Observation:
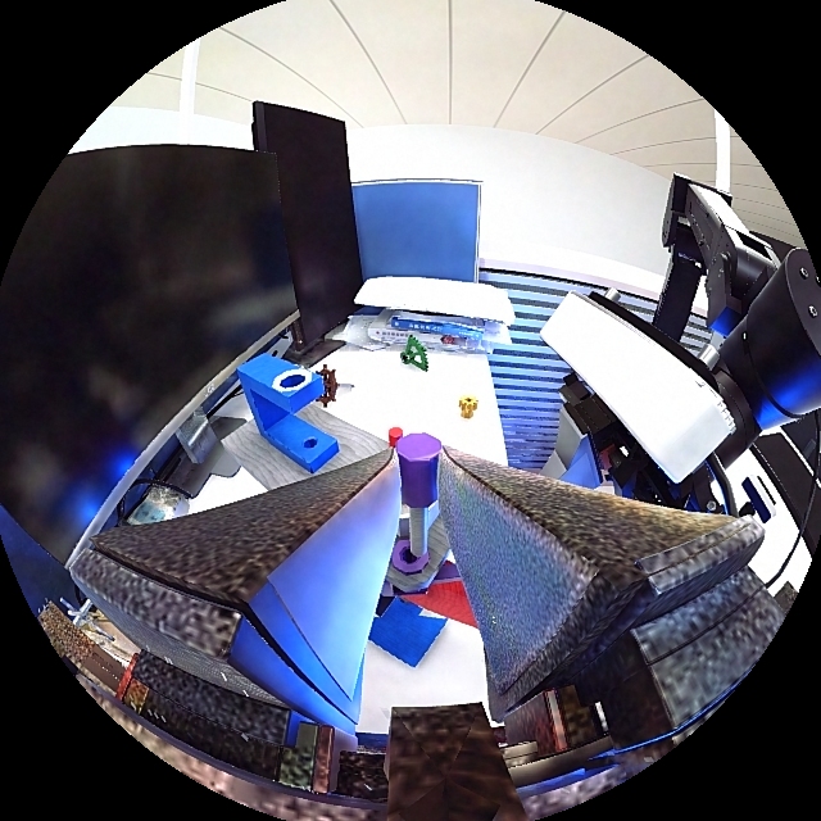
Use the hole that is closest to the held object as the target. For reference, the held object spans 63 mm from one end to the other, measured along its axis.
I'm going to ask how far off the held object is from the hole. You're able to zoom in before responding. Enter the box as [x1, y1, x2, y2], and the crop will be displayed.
[350, 490, 480, 620]
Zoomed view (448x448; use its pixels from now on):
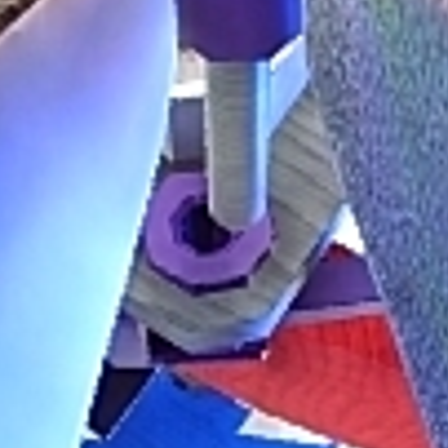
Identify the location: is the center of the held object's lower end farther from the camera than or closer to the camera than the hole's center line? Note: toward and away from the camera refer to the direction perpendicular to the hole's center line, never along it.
Closer
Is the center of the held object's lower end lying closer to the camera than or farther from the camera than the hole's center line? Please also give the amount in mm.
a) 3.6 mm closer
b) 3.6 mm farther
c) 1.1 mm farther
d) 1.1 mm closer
a
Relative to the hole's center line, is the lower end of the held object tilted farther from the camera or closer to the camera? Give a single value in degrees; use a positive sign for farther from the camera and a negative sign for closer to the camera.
-5
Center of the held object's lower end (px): x=236, y=219
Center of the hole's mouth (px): x=207, y=224
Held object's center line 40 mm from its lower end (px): x=237, y=21
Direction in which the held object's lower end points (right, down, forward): [0.02, 0.84, 0.54]
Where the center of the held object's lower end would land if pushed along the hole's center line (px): x=235, y=247
